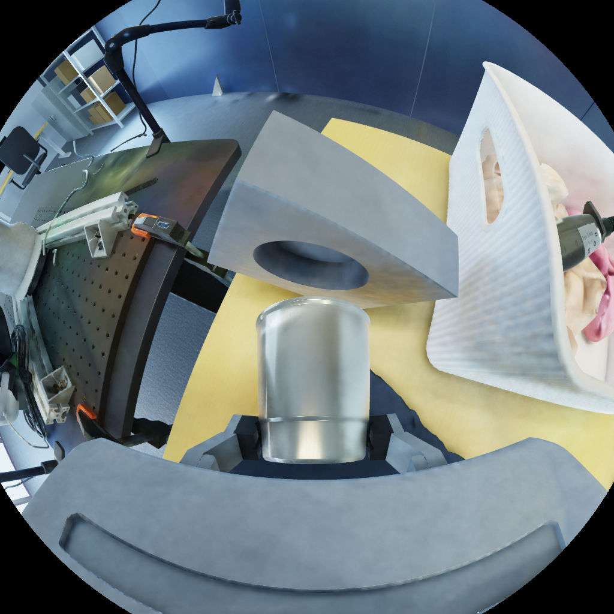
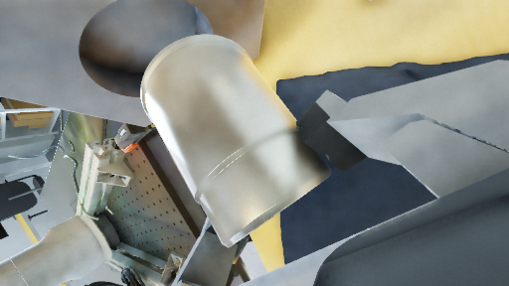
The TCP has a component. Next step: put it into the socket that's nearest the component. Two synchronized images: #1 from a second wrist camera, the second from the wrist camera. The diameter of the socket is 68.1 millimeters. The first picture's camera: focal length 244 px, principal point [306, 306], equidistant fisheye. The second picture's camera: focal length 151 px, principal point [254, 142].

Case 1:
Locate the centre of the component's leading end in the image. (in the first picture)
[313, 328]

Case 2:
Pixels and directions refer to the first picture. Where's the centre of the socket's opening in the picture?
[310, 269]

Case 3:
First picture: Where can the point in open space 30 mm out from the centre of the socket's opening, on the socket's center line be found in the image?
[298, 320]

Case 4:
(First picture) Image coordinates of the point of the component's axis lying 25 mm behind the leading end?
[313, 370]

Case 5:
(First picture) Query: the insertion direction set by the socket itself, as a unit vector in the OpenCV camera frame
[0.21, -0.96, 0.20]

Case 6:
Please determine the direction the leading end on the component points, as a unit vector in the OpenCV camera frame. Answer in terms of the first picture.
[0.00, -0.84, 0.55]

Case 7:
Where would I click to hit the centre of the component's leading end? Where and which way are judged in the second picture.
[208, 97]

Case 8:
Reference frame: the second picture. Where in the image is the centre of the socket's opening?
[162, 60]

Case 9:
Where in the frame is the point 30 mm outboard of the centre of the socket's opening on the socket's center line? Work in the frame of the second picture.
[191, 103]

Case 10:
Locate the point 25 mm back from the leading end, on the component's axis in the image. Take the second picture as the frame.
[227, 126]

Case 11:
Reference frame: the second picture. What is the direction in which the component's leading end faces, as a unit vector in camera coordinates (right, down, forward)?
[-0.53, -0.74, 0.42]

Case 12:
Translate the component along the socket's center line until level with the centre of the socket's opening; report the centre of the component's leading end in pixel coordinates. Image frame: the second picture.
[177, 51]

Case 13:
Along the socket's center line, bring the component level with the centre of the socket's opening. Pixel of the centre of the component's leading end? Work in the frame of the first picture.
[324, 275]

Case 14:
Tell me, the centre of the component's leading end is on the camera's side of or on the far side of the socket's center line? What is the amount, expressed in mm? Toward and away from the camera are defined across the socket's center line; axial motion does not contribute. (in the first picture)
4 mm to the far side

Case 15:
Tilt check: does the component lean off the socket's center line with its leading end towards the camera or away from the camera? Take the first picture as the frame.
Away

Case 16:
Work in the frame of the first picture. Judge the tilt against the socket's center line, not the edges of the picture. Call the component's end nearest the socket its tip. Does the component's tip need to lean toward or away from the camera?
It needs to lean toward the camera.

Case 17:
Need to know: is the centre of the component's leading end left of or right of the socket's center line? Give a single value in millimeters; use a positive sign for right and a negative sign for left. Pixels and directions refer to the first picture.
9

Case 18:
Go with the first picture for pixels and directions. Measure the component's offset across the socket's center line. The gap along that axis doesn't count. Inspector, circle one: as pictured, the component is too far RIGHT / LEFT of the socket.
Right
